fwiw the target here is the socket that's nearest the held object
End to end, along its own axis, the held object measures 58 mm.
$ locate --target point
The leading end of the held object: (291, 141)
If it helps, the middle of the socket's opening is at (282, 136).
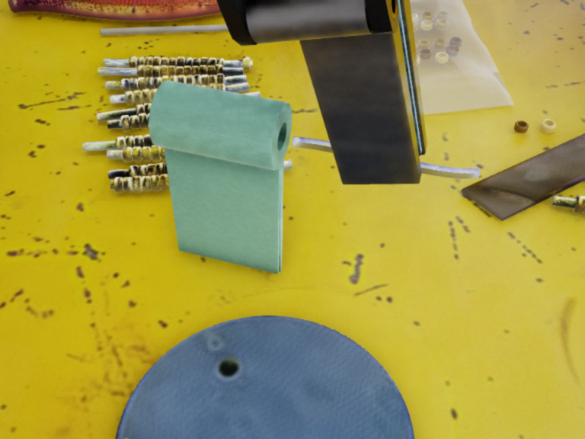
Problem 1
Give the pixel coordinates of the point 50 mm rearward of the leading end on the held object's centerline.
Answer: (452, 172)
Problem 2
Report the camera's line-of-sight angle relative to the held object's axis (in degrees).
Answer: 84°
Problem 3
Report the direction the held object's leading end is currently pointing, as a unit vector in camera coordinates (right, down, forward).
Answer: [-0.98, -0.20, 0.09]
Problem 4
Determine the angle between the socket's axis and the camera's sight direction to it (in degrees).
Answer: 76°
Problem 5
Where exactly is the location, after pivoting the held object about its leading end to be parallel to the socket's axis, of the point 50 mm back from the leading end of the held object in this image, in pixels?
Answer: (454, 173)
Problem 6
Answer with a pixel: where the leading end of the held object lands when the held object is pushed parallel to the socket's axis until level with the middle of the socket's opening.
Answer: (282, 139)
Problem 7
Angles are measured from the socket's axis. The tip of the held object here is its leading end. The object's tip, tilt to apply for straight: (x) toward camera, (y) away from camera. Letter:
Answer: y
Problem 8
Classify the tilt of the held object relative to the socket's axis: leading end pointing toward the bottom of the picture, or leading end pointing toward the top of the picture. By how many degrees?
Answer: 0°
